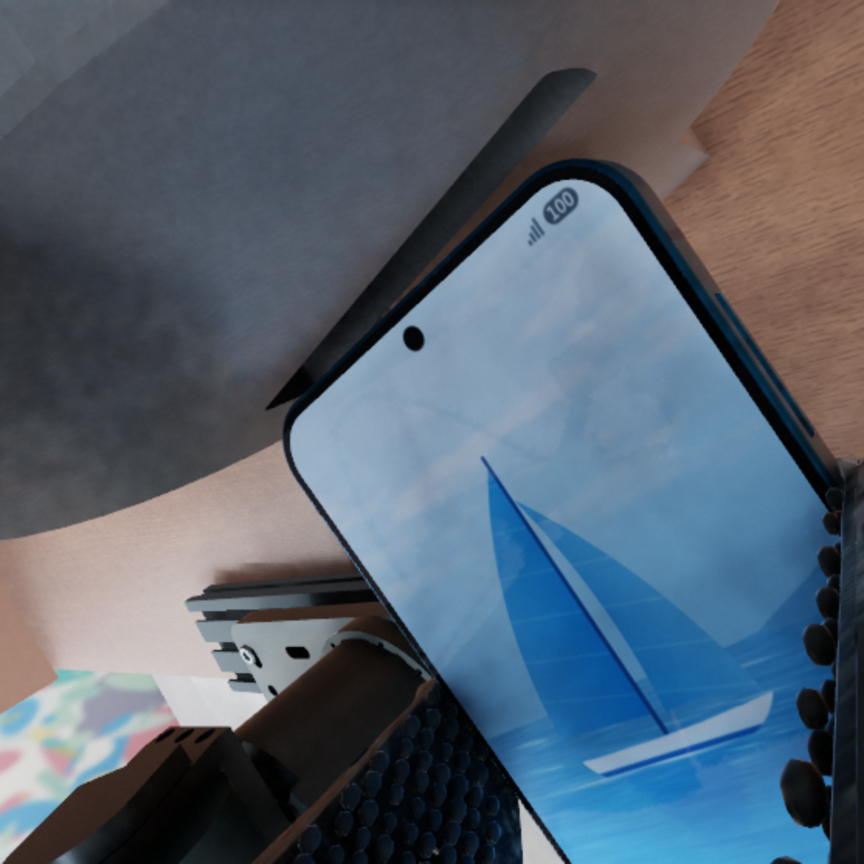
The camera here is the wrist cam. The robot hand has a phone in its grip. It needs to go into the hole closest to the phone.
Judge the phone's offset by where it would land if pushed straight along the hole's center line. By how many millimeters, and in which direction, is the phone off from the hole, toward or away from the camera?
2.3 mm toward the camera
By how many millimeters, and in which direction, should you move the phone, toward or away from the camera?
2.3 mm away from the camera
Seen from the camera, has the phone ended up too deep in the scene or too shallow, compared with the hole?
Too shallow
